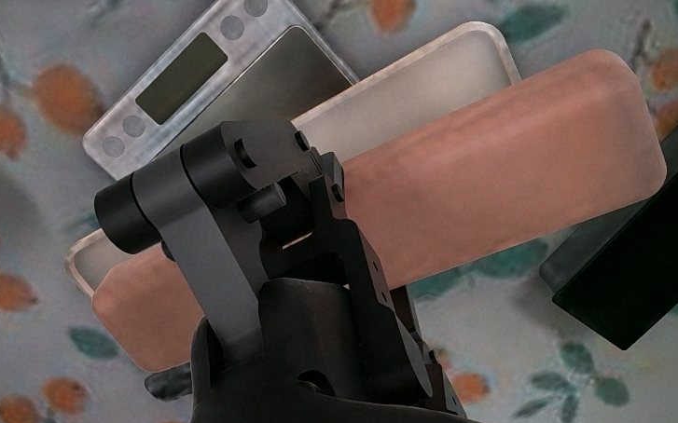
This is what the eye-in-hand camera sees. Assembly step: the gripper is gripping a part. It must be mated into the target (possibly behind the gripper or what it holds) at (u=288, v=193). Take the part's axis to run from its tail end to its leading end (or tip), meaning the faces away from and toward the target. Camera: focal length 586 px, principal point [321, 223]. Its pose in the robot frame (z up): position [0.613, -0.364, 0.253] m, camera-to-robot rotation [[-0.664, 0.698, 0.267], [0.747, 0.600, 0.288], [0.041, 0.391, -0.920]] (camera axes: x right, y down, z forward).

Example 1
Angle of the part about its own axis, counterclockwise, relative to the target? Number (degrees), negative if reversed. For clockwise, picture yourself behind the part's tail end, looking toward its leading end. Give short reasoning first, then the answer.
Across its leading end, its midline runs from [131, 314] to [639, 105]
Matched to the target, that would run from [132, 315] to [638, 104]
So it's rolled about 0°
Answer: 0

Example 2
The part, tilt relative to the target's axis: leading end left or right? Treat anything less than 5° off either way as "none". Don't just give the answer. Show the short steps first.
Leading end at [342, 227]
10 mm back along its center line: [339, 241]
If it were straight, that would be at [344, 239]
The difference has a component of 5.8 px left
At about 2.94 px/mm, that's 5.8 / 2.94 = 2.0 mm
Its tail end leans asin(2.0 / 10) = 12° that way, so its leading end points right
Answer: Right

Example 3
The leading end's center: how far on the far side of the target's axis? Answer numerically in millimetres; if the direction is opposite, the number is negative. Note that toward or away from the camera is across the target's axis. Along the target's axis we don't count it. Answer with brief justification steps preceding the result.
Leading end at [342, 227], target at [288, 193]
Gap along the axis ≈ 39.7 mm
Pushed straight in, it lands at [335, 189]
Its miss has a component of 0.5 px towards the camera
Scale that way ≈ 2.25 px/mm
Offset = 0.5 / 2.25 = 0.2 mm
Answer: -0.2

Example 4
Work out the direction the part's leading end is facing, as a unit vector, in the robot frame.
[-0.20, 0.07, -0.98]

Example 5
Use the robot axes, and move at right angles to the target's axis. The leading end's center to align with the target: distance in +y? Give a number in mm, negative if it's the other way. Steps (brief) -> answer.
Move right ≈ -19.7 mm, along [-0.71, 0.70, 0.00]
Move away from the camera ≈ 0.2 mm, along [0.70, 0.71, 0.00]
y: -19.7 × 0.7 + 0.2 × 0.71 = -13.6 mm
Answer: -13.6

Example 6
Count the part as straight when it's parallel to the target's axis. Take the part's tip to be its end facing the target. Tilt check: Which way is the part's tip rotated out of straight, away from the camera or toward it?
The tip is rotated 5° toward the camera.

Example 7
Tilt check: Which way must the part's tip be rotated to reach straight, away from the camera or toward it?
The tip must be rotated 5° away from the camera.

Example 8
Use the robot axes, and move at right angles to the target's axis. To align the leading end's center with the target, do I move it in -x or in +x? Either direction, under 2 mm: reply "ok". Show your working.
Move right ≈ -19.7 mm, along [-0.71, 0.70, 0.00]
Move away from the camera ≈ 0.2 mm, along [0.70, 0.71, 0.00]
x: -19.7 × -0.71 + 0.2 × 0.7 = 14.1 mm
Answer: +x

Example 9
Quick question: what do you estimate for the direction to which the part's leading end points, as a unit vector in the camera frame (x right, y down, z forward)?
[0.15, -0.48, 0.86]

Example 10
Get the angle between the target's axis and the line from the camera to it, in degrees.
20

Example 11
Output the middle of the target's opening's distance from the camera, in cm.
24.5 cm
